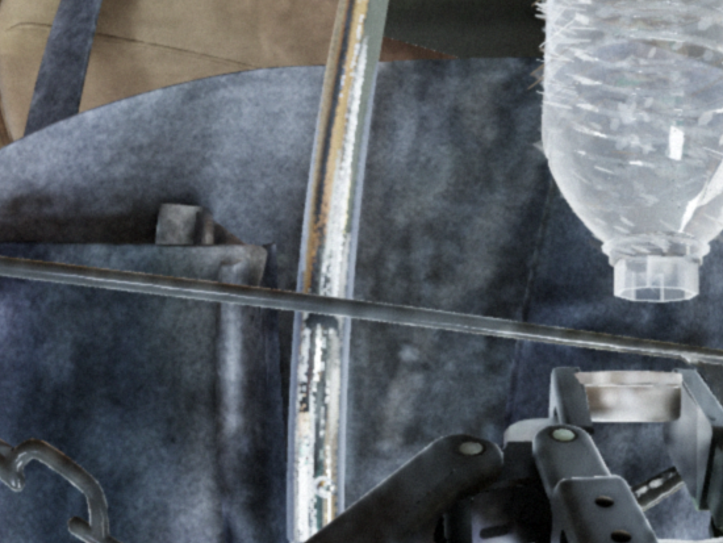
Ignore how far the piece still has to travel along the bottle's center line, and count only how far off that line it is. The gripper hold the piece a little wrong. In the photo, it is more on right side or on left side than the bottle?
Left side

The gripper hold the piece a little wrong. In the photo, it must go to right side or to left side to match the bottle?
Right side

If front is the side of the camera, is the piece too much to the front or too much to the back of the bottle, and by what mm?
Too much to the front, 5 mm.

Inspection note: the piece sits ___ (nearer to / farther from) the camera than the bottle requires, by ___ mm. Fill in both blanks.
Nearer to, 5 mm

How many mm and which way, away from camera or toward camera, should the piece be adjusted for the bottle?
5 mm away from the camera.
